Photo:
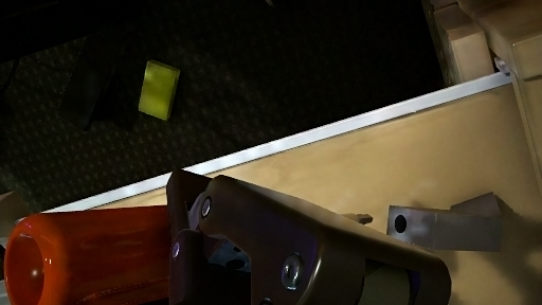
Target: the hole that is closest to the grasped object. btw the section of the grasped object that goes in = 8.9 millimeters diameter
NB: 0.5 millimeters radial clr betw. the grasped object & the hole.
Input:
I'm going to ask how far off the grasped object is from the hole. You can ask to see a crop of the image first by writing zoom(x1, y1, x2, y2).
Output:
zoom(330, 160, 440, 270)
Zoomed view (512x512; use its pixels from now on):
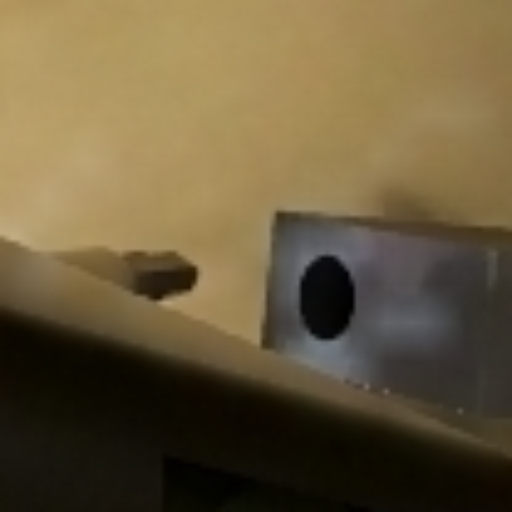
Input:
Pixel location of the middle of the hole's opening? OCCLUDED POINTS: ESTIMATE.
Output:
(326, 298)
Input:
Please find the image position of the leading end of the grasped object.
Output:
(192, 272)
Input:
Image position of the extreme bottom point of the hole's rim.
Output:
(324, 341)
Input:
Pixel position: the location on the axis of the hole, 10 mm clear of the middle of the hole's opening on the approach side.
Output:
(257, 293)
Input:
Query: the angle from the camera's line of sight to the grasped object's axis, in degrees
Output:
28°
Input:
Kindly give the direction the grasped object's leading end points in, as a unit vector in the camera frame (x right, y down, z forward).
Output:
[0.62, 0.03, 0.78]
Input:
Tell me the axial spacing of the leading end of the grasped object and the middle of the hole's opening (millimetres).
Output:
11.4 mm
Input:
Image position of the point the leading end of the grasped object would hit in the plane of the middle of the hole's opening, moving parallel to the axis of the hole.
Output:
(269, 277)
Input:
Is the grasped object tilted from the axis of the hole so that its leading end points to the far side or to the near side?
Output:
far side
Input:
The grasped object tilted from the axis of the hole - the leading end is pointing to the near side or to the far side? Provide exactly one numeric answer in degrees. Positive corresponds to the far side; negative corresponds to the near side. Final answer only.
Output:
+26
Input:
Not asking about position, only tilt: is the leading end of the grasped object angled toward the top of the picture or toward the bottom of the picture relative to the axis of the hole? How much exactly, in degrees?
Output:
up, 6°
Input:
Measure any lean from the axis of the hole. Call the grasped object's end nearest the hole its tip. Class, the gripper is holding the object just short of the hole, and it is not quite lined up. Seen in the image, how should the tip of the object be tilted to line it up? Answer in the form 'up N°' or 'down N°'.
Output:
down 6°
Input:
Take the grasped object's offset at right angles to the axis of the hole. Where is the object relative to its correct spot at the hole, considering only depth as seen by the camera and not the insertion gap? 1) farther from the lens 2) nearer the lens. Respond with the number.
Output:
1
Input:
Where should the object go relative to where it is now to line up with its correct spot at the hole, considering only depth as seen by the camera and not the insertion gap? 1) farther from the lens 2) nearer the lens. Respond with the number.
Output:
2
